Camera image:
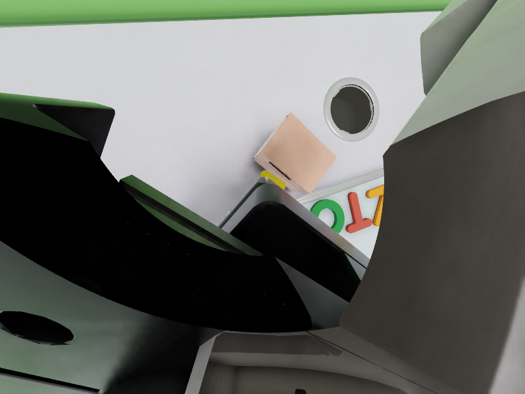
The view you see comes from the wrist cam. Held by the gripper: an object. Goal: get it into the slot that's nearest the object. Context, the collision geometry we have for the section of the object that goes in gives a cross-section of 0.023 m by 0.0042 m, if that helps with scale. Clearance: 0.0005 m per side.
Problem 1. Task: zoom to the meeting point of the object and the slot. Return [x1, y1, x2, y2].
[230, 140, 330, 240]
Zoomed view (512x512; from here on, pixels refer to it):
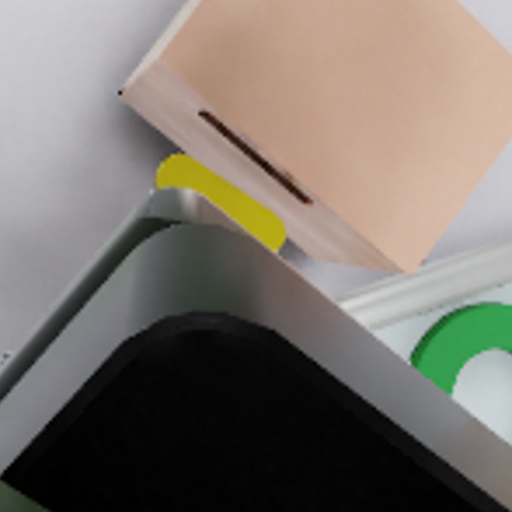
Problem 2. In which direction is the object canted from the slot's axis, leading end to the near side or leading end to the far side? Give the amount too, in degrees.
11° to the far side
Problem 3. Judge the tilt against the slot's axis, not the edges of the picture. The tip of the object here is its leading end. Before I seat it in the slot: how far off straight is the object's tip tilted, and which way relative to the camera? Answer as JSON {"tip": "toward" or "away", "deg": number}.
{"tip": "away", "deg": 11}
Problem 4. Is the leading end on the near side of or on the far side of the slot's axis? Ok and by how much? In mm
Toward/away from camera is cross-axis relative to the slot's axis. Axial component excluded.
2 mm to the near side
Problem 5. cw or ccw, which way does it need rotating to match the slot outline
cw
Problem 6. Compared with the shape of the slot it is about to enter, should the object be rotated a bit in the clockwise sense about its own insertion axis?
Yes
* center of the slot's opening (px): (257, 159)
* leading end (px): (233, 187)
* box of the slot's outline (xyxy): [196, 109, 317, 205]
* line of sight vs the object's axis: 67°
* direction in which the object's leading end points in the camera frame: [0.52, -0.82, 0.23]
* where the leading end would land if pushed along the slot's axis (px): (257, 155)
